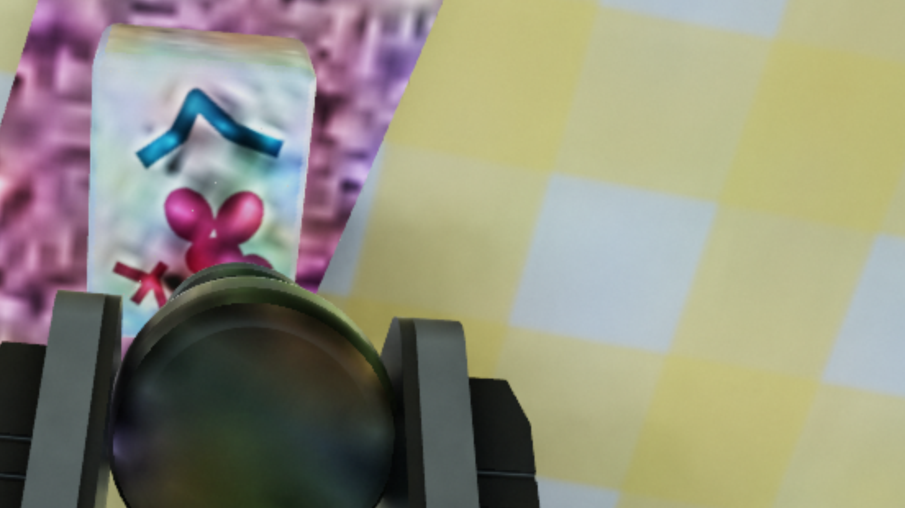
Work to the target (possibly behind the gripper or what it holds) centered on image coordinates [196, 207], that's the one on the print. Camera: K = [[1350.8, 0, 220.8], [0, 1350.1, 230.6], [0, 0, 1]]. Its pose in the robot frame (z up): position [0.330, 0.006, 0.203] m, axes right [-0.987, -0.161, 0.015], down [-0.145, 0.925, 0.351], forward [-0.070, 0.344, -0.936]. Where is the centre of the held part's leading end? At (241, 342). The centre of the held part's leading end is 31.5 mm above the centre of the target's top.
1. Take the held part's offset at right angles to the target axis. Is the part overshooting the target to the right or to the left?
right
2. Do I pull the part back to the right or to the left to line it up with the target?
left
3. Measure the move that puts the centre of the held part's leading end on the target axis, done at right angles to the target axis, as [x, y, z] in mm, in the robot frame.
[6.4, -5.2, 0.0]
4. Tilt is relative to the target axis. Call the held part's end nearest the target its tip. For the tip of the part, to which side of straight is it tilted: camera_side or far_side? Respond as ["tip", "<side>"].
["tip", "far_side"]
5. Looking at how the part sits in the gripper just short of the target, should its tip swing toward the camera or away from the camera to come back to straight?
Its tip should swing 5.8° toward the camera.
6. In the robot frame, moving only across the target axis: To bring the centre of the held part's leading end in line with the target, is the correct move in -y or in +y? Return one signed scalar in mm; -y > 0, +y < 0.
5.2
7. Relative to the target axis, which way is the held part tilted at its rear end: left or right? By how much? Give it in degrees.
left, 0.1 deg
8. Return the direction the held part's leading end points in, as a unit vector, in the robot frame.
[-0.02, 0.10, -0.99]
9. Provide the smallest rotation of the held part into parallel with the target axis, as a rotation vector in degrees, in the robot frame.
[-6, -1, 0]
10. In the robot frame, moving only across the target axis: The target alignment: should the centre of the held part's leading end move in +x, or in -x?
+x
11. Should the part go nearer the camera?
Yes
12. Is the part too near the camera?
No
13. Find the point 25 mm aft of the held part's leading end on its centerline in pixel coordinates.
(248, 424)
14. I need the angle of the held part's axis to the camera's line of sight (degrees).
19.5 deg
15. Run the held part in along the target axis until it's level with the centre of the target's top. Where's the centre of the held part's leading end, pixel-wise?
(235, 248)
